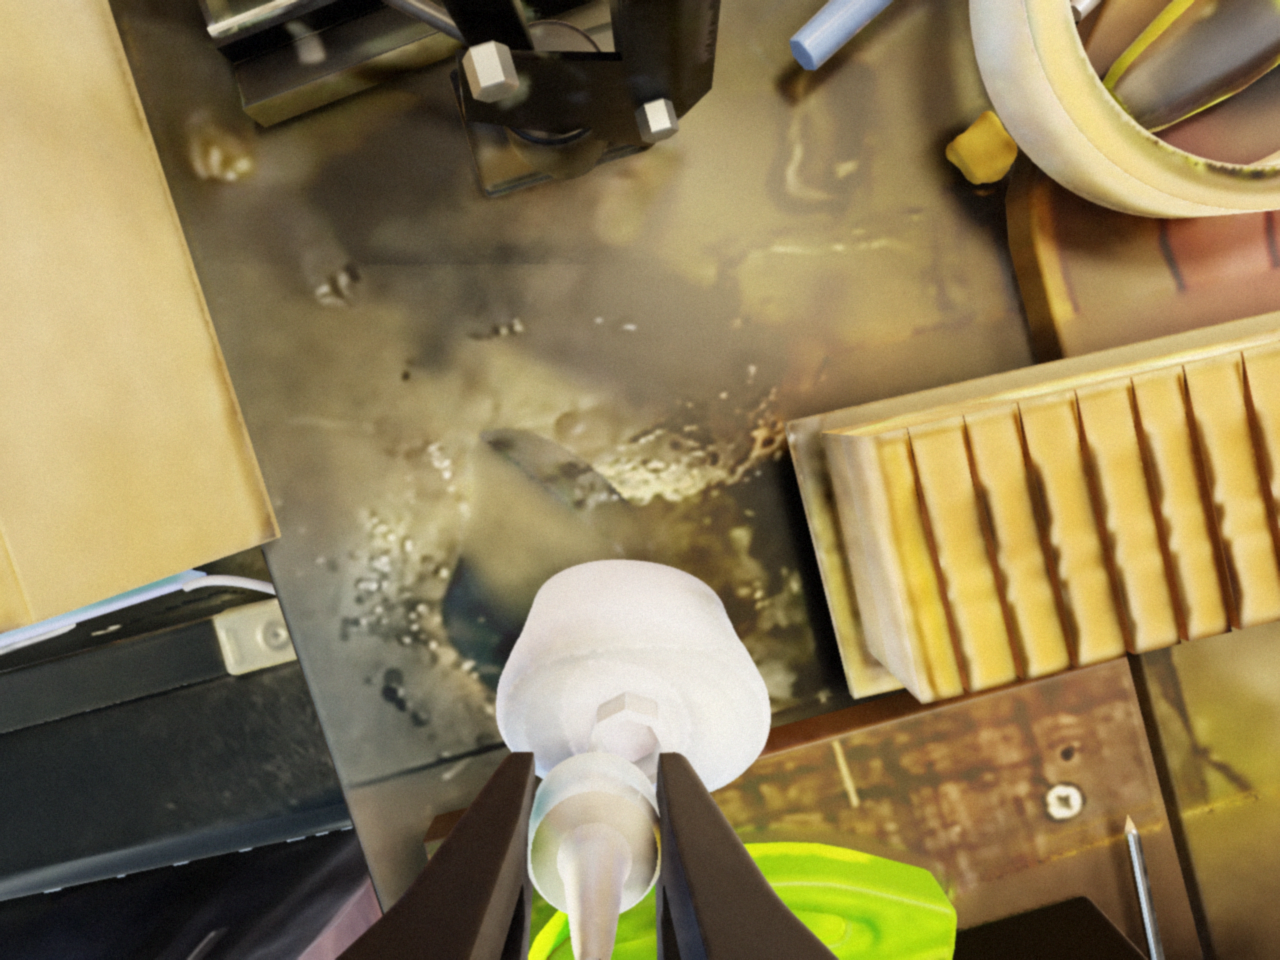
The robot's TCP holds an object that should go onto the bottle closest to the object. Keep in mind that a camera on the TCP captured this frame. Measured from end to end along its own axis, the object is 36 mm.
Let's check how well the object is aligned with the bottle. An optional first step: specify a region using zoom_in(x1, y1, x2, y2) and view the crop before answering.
zoom_in(400, 580, 780, 960)
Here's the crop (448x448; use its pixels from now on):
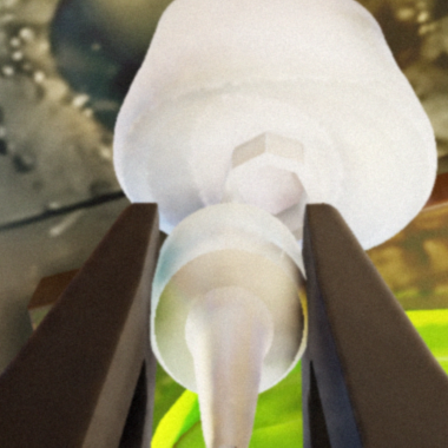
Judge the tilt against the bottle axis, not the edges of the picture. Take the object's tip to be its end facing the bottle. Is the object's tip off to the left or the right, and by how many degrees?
The left, 2°
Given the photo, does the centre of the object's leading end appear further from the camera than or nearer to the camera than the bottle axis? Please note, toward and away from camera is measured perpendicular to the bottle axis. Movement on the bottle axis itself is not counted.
Further
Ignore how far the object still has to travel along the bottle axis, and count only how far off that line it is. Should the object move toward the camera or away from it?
toward
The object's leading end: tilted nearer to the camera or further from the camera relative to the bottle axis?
Further
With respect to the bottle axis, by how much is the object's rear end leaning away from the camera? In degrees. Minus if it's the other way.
-5
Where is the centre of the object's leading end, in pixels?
(230, 279)
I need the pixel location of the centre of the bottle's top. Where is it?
(271, 202)
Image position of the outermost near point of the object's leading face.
(233, 202)
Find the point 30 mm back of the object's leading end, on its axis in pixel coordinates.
(227, 423)
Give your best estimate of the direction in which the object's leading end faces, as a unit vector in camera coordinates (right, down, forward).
[-0.04, 0.02, 1.00]
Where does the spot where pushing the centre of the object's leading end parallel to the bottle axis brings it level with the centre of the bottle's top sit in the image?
(235, 226)
